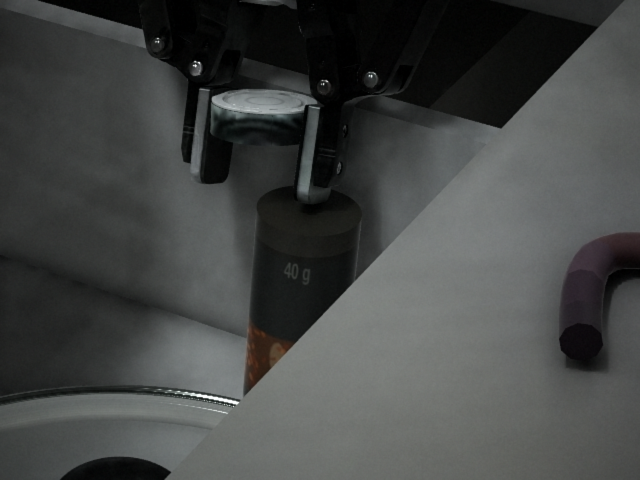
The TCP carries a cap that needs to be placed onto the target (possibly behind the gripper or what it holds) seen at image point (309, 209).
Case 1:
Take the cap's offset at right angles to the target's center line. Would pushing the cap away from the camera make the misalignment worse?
Yes

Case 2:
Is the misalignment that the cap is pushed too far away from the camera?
Yes

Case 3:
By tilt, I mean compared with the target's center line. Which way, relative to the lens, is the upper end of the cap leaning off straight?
Away from the lens

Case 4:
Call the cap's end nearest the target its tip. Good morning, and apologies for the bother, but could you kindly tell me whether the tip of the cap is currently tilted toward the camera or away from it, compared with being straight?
Toward

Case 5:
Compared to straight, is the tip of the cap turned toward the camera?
Yes

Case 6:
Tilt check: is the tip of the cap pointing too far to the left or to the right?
right

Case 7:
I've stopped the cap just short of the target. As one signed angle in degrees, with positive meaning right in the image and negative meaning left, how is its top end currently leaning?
-2.1°

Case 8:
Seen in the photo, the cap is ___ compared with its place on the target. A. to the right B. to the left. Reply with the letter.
B

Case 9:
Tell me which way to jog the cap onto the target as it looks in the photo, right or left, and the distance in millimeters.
Right, 20 millimeters

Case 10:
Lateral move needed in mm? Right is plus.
20 mm
